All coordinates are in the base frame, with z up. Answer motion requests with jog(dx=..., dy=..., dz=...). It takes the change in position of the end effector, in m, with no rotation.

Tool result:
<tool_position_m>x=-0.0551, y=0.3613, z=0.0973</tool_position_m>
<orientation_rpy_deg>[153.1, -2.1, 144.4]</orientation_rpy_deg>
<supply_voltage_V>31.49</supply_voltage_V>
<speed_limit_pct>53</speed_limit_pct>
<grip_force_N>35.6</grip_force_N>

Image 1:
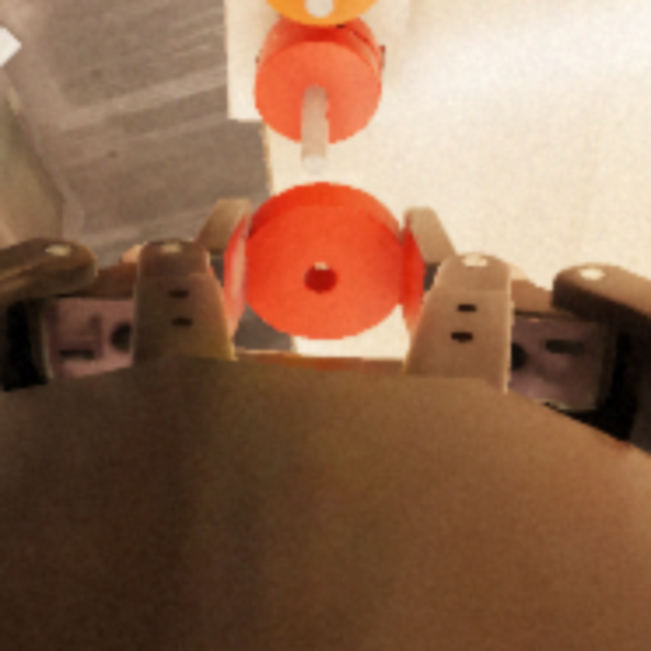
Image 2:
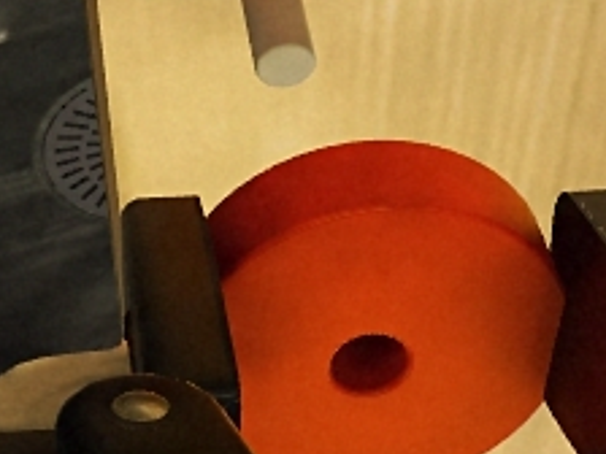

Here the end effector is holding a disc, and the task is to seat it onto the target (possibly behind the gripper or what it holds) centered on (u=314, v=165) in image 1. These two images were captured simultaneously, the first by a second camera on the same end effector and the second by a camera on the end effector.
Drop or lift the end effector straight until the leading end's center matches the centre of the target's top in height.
jog(dx=0.0000, dy=0.0000, dz=-0.0310)

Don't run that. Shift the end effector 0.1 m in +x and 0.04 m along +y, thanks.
jog(dx=0.1000, dy=0.0400, dz=0.0000)
